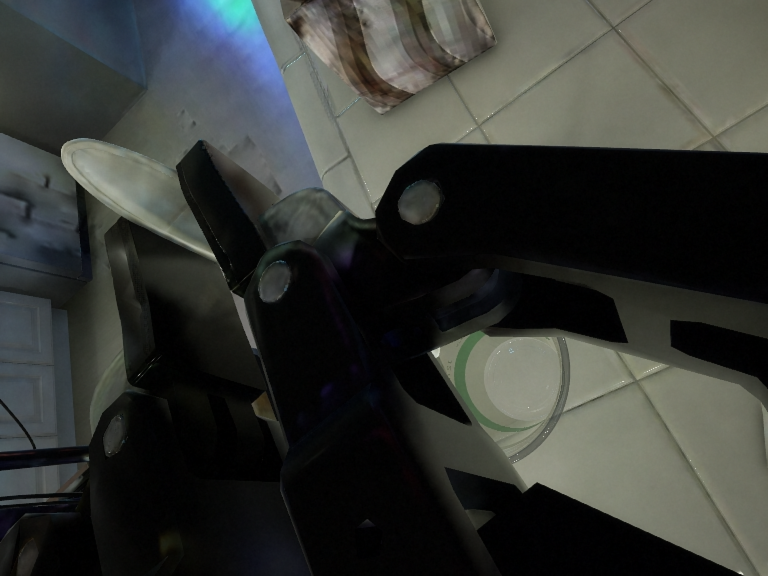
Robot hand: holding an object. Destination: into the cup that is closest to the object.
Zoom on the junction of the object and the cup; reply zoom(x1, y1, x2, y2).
zoom(350, 150, 700, 500)
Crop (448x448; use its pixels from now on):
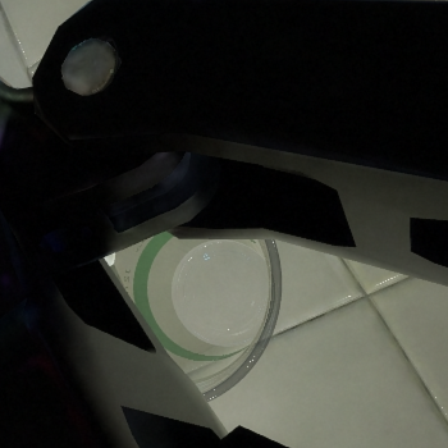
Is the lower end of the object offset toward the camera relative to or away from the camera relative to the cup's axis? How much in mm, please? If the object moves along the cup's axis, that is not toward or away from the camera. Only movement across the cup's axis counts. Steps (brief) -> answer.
Leading end at (109, 266), cup at (146, 276)
Gap along the axis ≈ 29.2 mm
Pushed straight in, it lands at (141, 273)
Its miss has a component of 5.4 px away from the camera
Scale that way ≈ 2.52 px/mm
Offset = 5.4 / 2.52 = 2.1 mm
=> away, 2.1 mm
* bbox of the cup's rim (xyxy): [44, 160, 271, 403]
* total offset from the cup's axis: 2.4 mm
